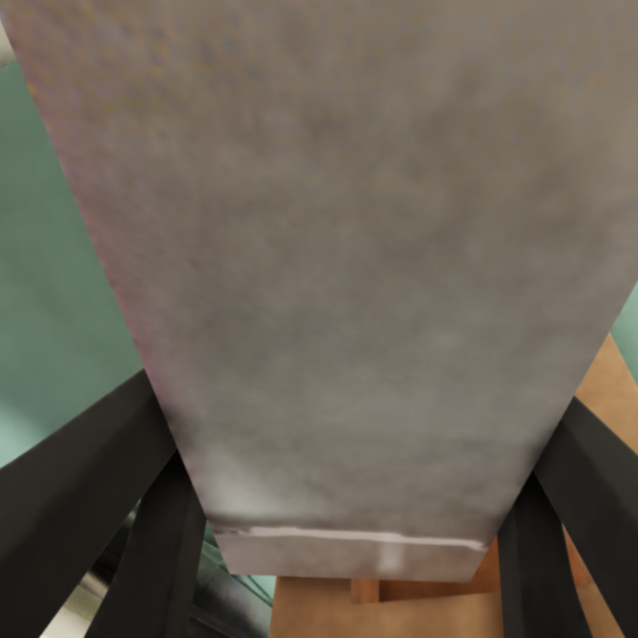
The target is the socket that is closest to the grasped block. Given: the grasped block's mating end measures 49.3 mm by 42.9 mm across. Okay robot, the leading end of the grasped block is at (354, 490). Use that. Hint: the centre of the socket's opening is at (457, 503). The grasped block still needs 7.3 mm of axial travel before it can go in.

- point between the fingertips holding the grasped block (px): (360, 379)
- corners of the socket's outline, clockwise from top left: (354, 446), (547, 417), (600, 582), (350, 604)
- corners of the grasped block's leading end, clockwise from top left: (263, 416), (453, 424), (470, 583), (229, 574)
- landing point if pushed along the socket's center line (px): (362, 507)
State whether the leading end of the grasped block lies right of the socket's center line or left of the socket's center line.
left
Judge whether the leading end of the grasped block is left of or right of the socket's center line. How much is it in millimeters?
22 mm left
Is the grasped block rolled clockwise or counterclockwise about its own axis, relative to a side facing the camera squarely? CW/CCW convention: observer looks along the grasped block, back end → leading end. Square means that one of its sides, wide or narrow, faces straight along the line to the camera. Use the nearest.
clockwise
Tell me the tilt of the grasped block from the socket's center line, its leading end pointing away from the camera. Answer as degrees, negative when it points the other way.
4
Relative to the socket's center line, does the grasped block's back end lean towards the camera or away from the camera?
towards
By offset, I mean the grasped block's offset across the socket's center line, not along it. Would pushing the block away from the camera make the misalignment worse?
Yes
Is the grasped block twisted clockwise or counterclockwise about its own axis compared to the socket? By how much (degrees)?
2° clockwise
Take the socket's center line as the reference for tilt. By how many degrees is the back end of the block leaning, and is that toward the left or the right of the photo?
14°, toward the right.
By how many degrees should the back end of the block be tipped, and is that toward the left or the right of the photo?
14°, toward the left.
